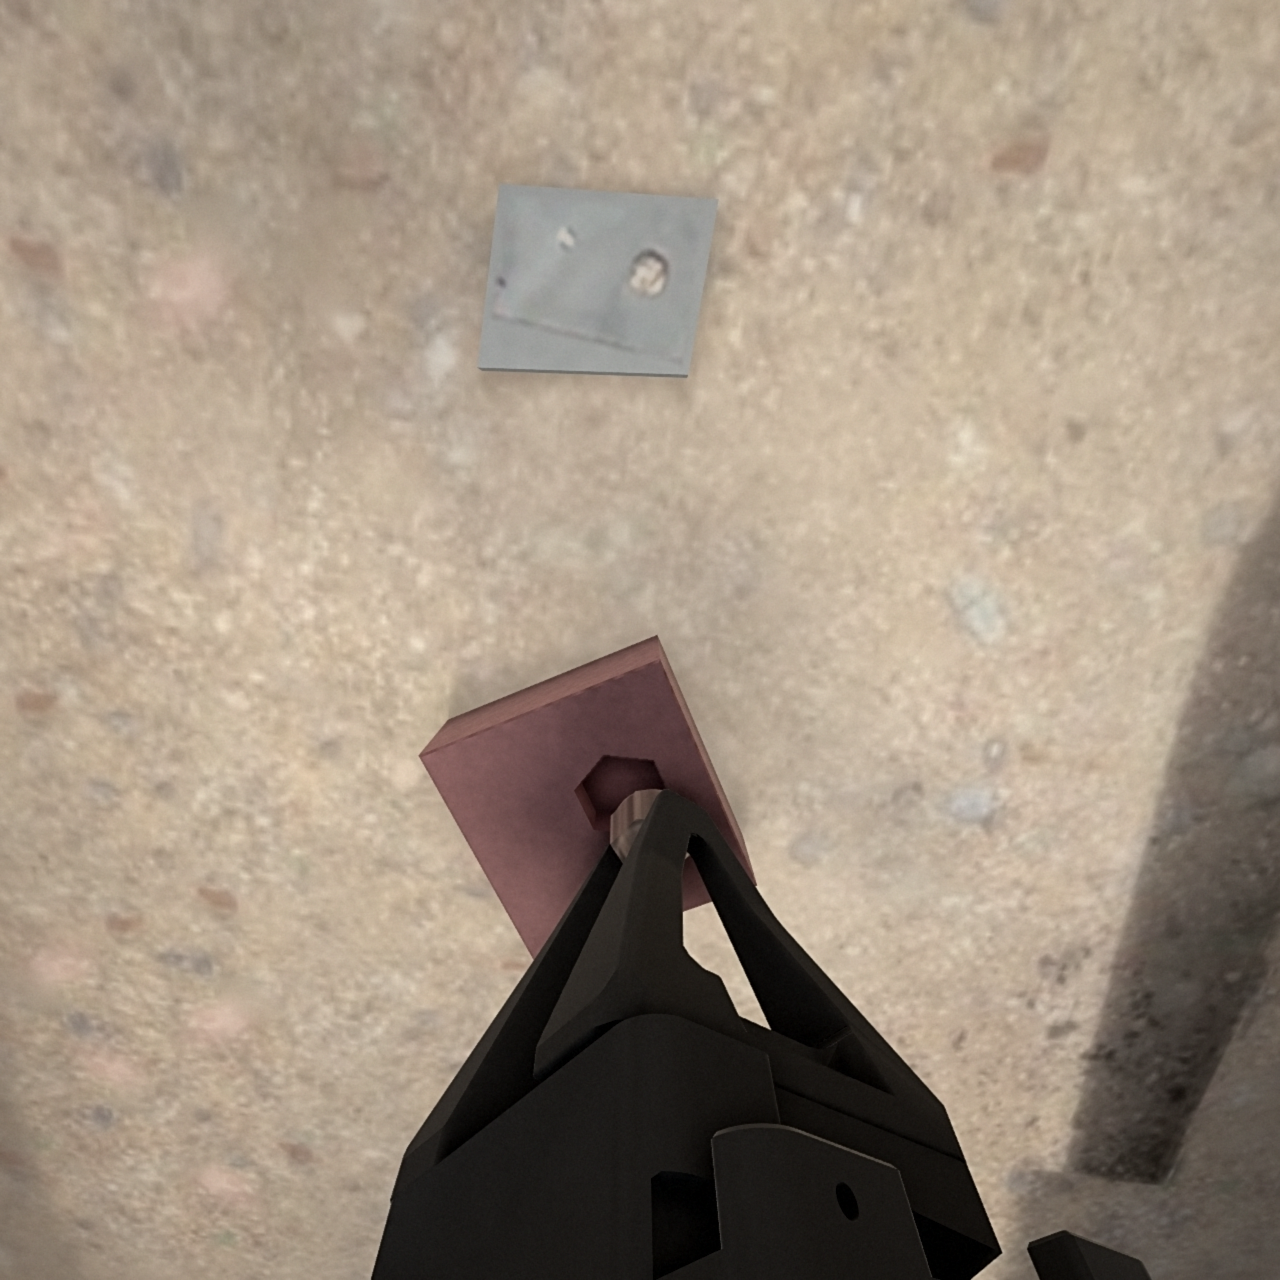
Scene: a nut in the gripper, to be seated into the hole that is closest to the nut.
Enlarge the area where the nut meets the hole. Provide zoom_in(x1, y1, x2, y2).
zoom_in(540, 680, 800, 940)
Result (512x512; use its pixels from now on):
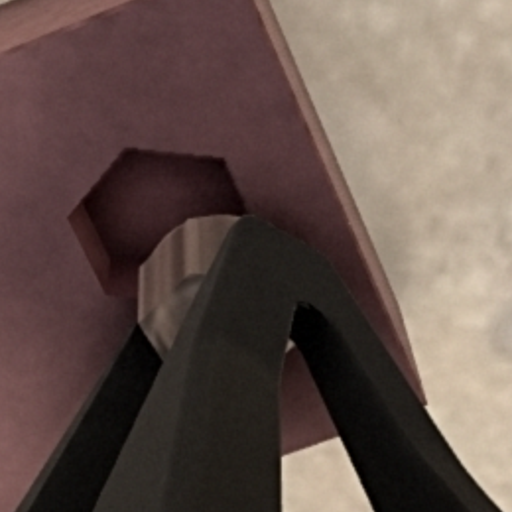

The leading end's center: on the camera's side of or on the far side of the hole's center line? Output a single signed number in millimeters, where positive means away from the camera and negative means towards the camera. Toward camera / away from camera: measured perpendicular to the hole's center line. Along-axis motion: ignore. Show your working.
Leading end at (219, 264), hole at (163, 227)
Gap along the axis ≈ 3.7 mm
Pushed straight in, it lands at (218, 250)
Its miss has a component of 21.6 px away from the camera
Scale that way ≈ 6.37 px/mm
Offset = 21.6 / 6.37 = 3.4 mm
Answer: 3.4

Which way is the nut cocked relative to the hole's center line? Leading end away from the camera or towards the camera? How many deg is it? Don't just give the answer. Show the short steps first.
Leading end at (219, 264)
10 mm back along its center line: (223, 322)
If it were straight, that would be at (220, 306)
The difference has a component of 17.6 px away from the camera
At about 6.76 px/mm, that's 17.6 / 6.76 = 2.6 mm
Its back end leans asin(2.6 / 10) = 15° that way, so its leading end points towards the camera
Answer: Towards, 15°
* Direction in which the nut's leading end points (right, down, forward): [-0.03, -0.50, 0.87]
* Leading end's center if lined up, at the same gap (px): (162, 241)
